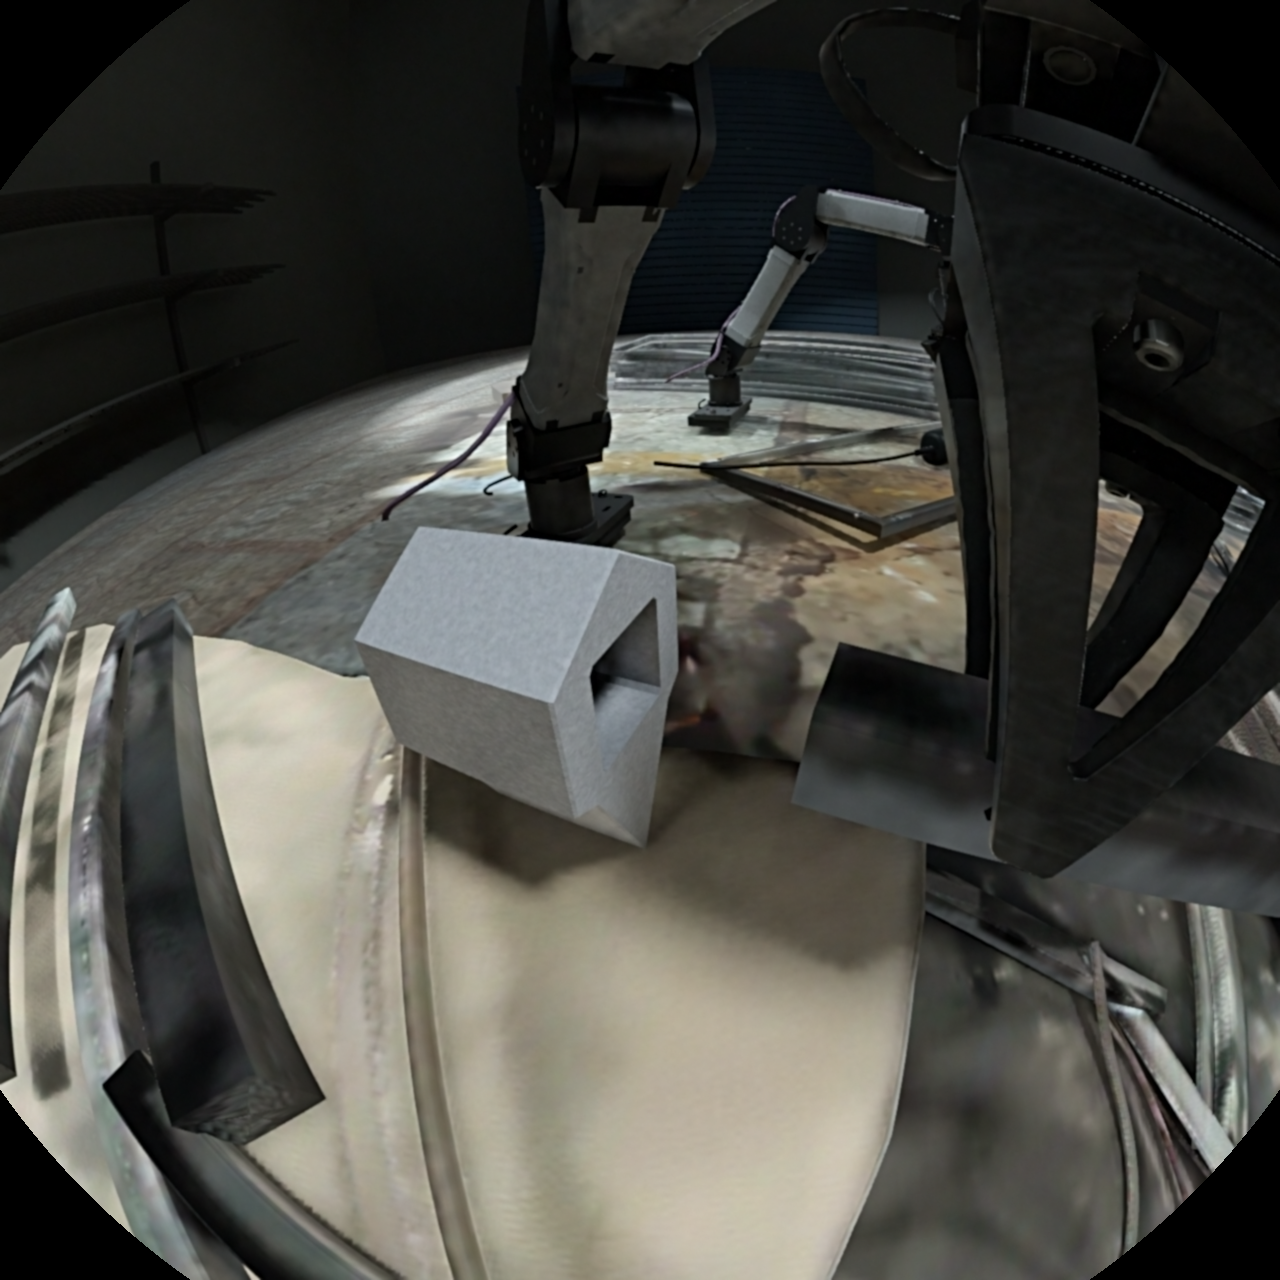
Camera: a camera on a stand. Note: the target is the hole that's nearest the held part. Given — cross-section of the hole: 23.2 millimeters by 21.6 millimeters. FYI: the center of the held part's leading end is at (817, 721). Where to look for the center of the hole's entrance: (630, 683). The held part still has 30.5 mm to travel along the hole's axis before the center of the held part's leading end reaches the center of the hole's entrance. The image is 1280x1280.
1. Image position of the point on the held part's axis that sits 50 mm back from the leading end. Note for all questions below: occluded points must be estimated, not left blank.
(1091, 795)

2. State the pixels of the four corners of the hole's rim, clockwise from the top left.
(656, 593), (661, 692), (604, 775), (588, 670)

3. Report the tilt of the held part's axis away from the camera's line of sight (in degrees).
86°

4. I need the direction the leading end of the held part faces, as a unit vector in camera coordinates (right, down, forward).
[-0.88, -0.24, 0.41]

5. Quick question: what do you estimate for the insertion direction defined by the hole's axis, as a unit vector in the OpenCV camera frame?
[-0.90, -0.19, 0.39]

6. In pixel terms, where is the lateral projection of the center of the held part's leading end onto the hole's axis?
(813, 726)

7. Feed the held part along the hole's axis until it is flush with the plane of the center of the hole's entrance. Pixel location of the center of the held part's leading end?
(646, 681)

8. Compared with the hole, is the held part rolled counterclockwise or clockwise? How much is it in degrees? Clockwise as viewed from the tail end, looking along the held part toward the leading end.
Clockwise, 1°

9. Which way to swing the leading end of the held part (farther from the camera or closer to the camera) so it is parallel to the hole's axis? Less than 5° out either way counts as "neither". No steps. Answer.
neither

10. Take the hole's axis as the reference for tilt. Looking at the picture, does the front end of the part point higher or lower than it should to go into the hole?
higher

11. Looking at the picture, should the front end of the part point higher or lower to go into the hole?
lower

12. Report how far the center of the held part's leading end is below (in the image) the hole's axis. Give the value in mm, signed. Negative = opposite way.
-0.9

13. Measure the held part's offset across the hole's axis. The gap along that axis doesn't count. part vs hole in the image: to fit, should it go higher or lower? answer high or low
low

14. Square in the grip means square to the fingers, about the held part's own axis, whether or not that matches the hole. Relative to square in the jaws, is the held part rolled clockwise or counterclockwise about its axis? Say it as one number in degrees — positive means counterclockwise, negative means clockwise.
21

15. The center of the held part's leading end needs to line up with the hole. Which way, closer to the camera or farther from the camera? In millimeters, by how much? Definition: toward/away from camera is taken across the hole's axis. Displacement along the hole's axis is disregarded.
Closer, 6.9 mm

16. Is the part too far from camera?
Yes

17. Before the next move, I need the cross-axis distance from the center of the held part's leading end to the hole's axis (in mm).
6.9 mm
